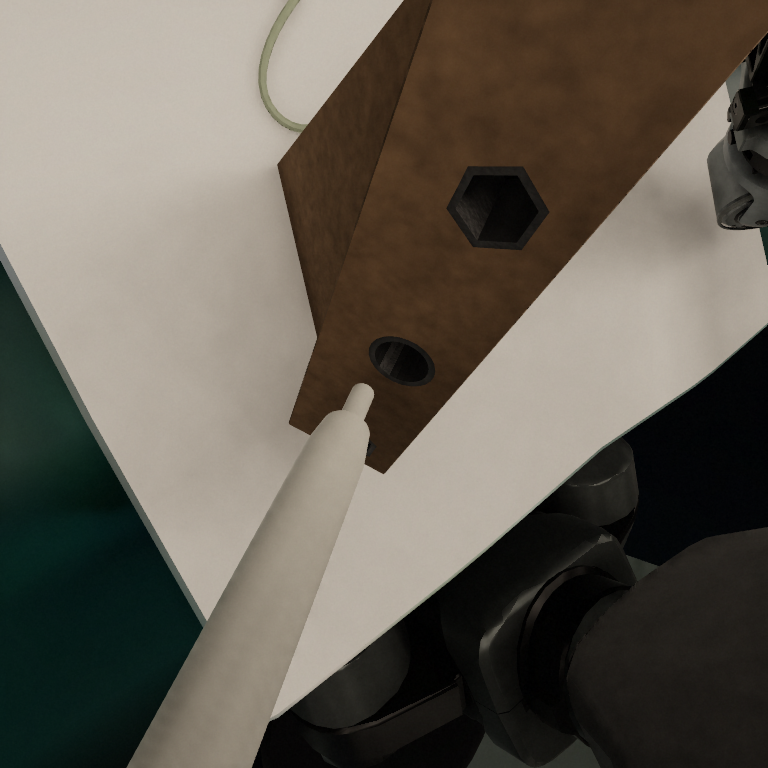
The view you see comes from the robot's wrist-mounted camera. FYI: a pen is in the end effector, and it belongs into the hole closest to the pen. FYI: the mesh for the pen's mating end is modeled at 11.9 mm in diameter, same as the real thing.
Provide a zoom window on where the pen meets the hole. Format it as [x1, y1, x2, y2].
[190, 310, 590, 710]
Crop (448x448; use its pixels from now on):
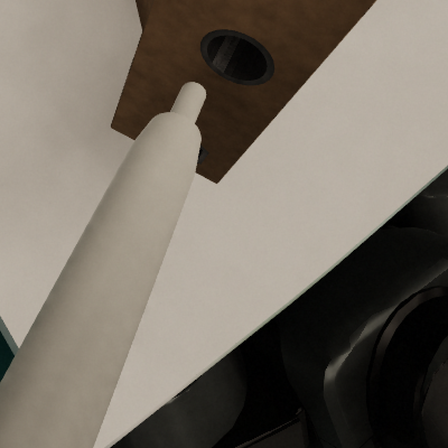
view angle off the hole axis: 52°
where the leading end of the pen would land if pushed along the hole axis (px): (222, 38)
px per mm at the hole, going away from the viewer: 2.8
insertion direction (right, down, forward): [0.37, -0.73, 0.57]
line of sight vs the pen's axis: 37°
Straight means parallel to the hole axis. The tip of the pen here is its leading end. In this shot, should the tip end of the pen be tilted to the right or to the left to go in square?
It should be tilted to the right.
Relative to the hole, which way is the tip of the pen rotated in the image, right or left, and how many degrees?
Left, 2 degrees
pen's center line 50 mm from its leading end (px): (95, 303)
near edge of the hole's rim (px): (246, 40)
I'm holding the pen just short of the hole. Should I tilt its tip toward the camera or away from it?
Toward the camera.
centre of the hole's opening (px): (236, 58)
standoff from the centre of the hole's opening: 16.0 mm
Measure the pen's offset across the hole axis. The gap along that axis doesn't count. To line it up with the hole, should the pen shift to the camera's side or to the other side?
the other side
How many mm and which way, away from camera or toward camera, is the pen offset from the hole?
4.1 mm toward the camera.
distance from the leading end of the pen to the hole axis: 6.3 mm
